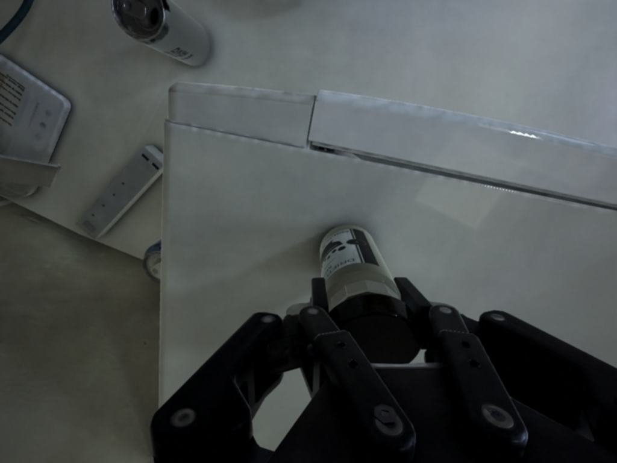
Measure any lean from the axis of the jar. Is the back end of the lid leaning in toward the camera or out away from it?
away
